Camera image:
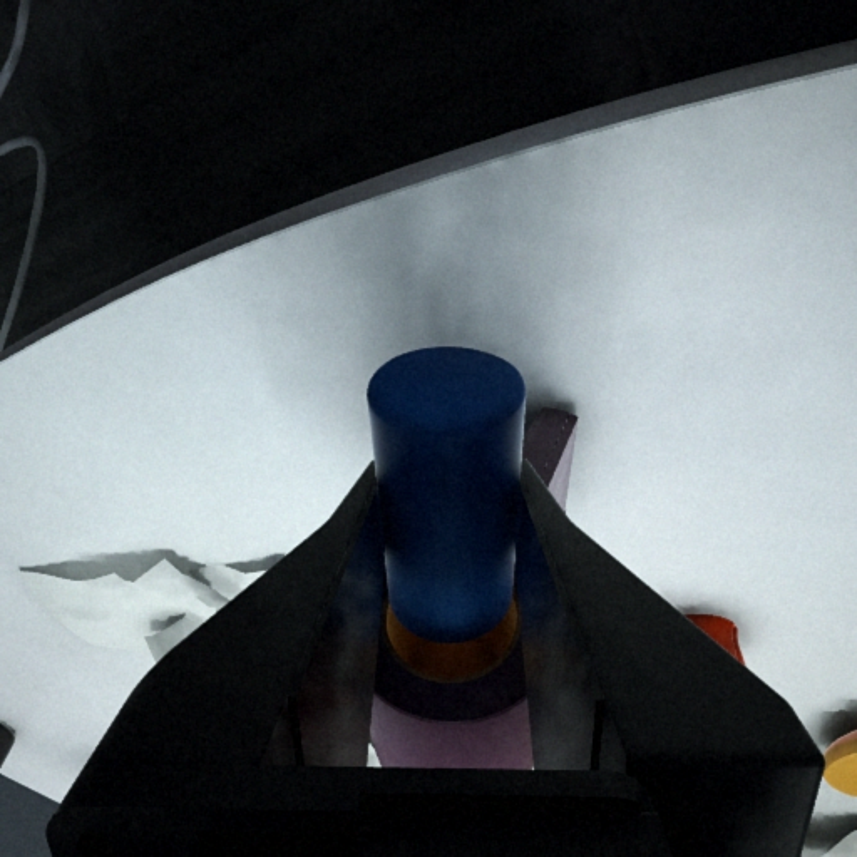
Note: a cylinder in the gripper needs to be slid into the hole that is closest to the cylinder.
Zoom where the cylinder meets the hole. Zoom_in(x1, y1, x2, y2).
zoom_in(120, 310, 630, 820)
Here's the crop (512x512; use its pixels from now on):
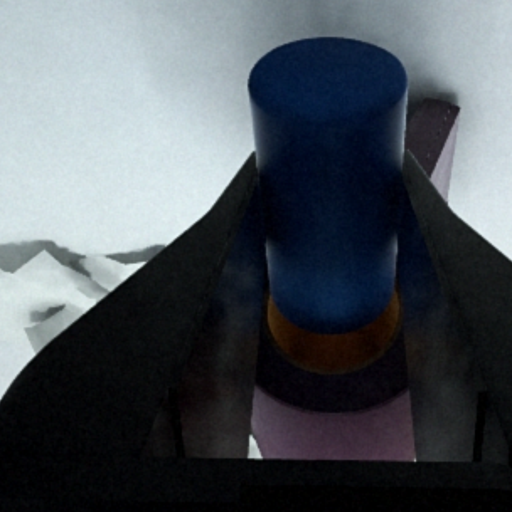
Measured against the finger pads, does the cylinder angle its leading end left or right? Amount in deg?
0.1° right
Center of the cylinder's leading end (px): (332, 284)
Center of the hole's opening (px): (333, 306)
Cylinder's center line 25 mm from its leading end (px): (331, 211)
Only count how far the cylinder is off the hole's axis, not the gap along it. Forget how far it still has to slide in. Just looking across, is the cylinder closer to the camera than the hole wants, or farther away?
farther away
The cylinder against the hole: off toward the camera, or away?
away
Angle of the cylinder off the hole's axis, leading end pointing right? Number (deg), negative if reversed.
-1.1
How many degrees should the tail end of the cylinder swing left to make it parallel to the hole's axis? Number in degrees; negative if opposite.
1.1
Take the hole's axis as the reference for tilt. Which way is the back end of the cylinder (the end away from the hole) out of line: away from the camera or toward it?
Away from the camera
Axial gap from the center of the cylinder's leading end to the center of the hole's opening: 1.1 mm
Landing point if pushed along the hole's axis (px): (332, 286)
